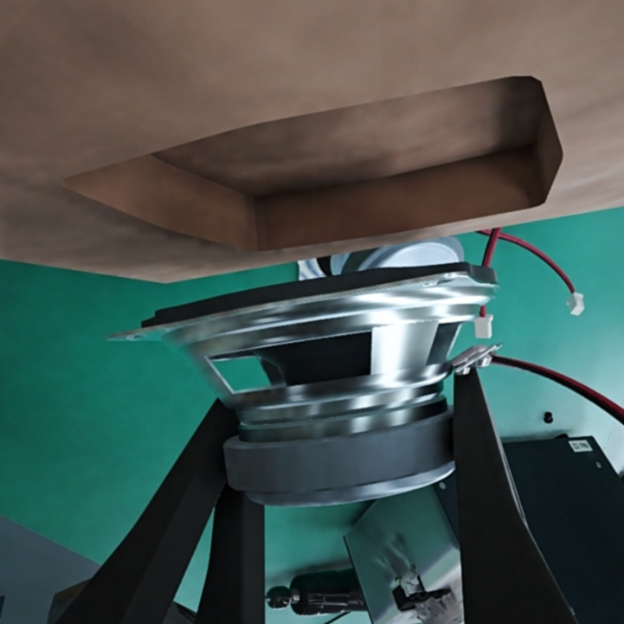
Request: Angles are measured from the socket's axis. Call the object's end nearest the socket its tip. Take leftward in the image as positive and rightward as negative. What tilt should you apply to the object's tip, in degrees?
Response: -3°
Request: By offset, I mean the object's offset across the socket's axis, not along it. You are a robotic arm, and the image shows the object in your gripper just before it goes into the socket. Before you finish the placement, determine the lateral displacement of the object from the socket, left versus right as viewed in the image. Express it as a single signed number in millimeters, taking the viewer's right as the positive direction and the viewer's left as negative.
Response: -5 mm
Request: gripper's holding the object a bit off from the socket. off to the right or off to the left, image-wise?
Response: to the left
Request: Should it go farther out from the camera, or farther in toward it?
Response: Farther in toward the camera, 20 mm.
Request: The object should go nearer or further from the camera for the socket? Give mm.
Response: Nearer, 20 mm.
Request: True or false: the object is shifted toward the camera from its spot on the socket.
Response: False
